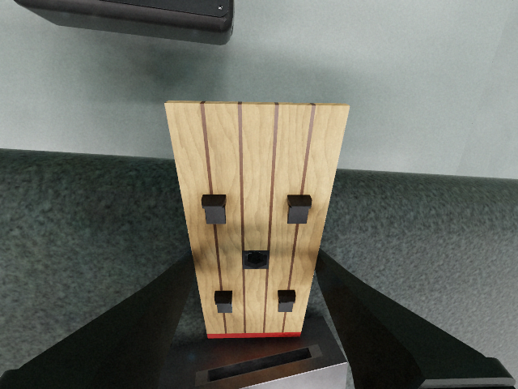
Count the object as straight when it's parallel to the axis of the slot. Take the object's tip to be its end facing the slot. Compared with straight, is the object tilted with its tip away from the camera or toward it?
It's tilted with its tip away from the camera.
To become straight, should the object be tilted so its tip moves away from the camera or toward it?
It should be tilted so its tip moves toward the camera.
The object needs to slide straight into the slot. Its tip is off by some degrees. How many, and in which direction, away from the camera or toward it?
12 degrees, away from the camera.
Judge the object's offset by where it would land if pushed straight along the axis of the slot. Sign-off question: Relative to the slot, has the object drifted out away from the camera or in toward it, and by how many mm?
Out away from the camera, 19.7 mm
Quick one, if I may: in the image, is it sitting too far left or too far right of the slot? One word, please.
left
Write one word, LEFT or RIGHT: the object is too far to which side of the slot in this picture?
LEFT
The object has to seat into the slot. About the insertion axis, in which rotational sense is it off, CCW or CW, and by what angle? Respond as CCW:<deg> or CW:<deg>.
CW:9
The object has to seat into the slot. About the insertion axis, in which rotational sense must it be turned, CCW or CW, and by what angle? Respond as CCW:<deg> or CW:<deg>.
CCW:9
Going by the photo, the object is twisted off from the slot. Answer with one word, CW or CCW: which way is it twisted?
CW
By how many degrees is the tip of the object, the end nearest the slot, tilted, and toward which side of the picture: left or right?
4° to the left
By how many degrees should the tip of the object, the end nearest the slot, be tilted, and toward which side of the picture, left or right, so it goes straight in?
4° to the right
